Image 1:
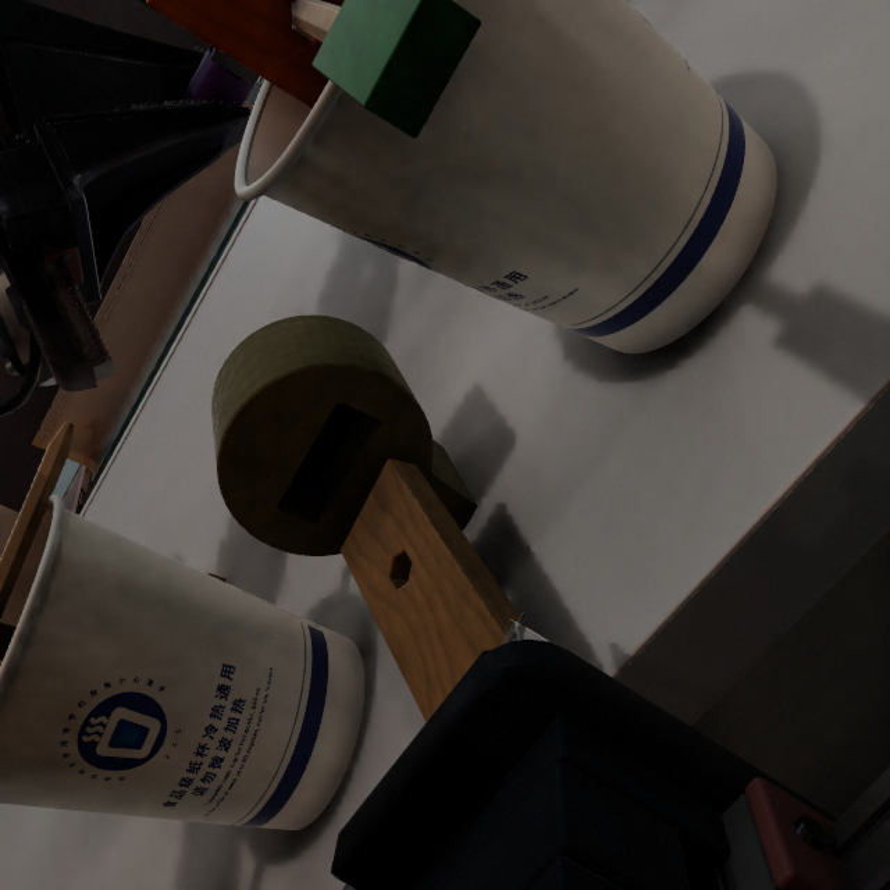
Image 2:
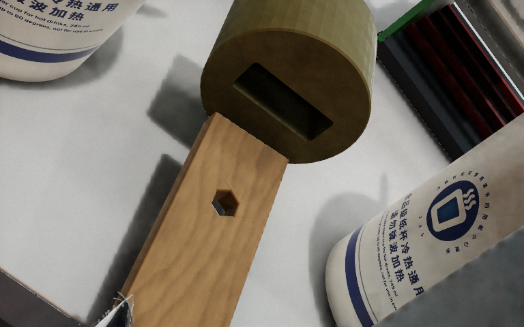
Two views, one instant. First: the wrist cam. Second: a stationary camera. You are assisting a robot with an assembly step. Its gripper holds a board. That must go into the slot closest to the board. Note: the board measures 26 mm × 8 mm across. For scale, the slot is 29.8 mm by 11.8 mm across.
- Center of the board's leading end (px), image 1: [377, 508]
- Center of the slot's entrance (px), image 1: [329, 465]
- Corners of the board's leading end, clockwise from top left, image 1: [387, 456], [417, 464], [368, 556], [338, 550]
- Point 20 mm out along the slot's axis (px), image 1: [343, 509]
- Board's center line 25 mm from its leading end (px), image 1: [417, 576]
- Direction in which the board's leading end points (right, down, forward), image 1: [-0.38, -0.51, 0.77]
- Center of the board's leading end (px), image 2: [247, 140]
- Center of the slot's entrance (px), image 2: [283, 104]
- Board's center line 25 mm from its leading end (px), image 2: [217, 210]
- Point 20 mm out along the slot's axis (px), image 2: [270, 152]
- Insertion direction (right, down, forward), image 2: [0.19, -0.71, 0.68]
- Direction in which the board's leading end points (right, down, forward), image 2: [0.30, -0.77, 0.57]
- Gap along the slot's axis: 8 mm
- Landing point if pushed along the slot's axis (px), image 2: [252, 122]
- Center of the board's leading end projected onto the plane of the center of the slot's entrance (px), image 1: [370, 490]
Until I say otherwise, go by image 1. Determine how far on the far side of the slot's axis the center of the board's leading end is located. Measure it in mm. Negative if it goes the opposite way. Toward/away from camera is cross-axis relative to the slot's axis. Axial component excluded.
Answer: 10
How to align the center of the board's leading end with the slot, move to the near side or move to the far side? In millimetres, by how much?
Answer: Near side, 10 mm
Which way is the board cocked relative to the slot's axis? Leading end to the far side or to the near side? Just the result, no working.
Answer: Near side
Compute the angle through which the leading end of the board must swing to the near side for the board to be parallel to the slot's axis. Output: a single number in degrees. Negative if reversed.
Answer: -7
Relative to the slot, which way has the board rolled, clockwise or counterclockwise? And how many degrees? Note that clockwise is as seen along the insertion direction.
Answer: Counterclockwise, 4°
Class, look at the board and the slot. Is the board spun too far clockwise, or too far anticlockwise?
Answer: anticlockwise
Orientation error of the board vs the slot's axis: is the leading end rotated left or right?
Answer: Left
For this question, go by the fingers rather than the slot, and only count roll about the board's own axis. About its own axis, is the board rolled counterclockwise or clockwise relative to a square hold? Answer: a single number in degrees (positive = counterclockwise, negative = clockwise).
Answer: 6
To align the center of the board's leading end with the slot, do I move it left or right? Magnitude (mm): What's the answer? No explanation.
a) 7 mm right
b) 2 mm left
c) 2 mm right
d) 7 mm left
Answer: d
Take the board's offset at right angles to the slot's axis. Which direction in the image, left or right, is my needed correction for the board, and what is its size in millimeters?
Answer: Left, 7 mm
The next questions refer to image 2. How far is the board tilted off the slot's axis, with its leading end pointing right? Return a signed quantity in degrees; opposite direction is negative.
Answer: 5
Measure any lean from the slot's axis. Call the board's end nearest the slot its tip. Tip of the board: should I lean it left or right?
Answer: Left.
